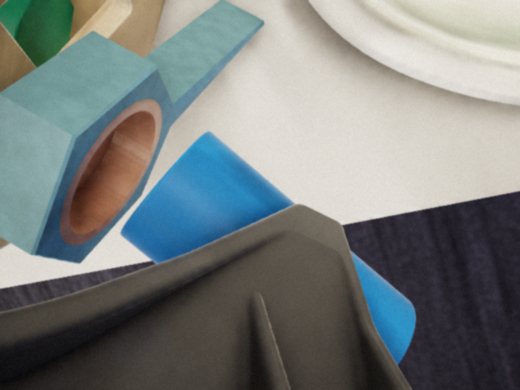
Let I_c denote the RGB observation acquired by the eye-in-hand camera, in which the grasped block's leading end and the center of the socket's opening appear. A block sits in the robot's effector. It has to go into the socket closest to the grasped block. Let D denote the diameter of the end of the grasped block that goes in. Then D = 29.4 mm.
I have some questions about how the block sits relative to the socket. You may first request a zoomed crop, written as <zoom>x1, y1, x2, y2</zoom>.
<zoom>0, 10, 320, 330</zoom>
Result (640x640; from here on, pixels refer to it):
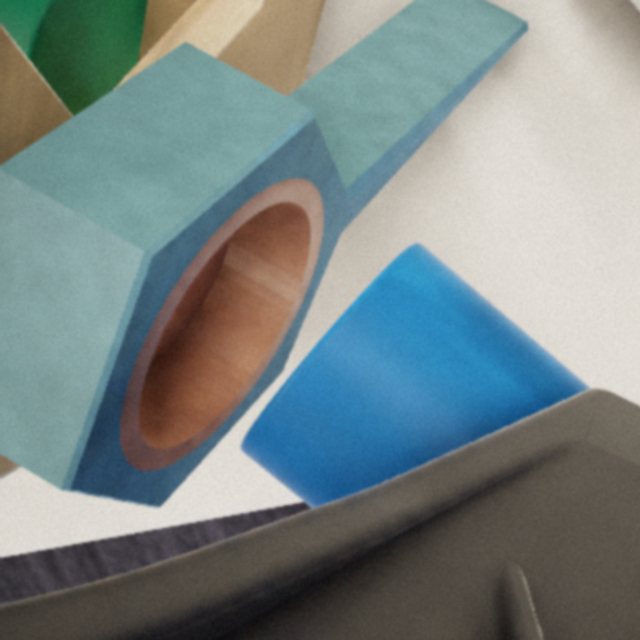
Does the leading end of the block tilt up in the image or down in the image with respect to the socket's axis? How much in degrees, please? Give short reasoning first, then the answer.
Leading end at (329, 343)
10 mm back along its center line: (400, 402)
If it were straight, that would be at (408, 388)
The difference has a component of 16.1 px down in the image
At about 9.22 px/mm, that's 16.1 / 9.22 = 1.7 mm
Its tail end leans asin(1.7 / 10) = 10° that way, so its leading end points up in the image
Answer: Up, 10°
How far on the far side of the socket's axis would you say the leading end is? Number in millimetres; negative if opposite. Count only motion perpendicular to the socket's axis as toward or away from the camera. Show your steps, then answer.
Leading end at (329, 343), socket at (231, 327)
Gap along the axis ≈ 11.1 mm
Pushed straight in, it lands at (243, 294)
Its miss has a component of 7.1 px toward the camera
Scale that way ≈ 3.27 px/mm
Offset = 7.1 / 3.27 = 2.2 mm
Answer: -2.2
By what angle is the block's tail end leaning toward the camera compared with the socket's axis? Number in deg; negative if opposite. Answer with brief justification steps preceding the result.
If it were straight, the block would be seen about 75° from end-on
It's seen about 86° from end-on
Its tail end leans 86 - 75 = 11° away from the camera, so its leading end points toward the camera
Answer: -11
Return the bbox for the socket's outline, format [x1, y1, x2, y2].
[138, 202, 310, 448]
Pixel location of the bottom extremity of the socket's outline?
(158, 448)
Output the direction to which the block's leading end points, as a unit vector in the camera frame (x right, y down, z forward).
[-0.76, -0.64, -0.09]
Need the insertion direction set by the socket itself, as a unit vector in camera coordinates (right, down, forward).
[-0.87, -0.49, 0.09]
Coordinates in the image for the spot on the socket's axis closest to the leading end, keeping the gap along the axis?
(316, 375)
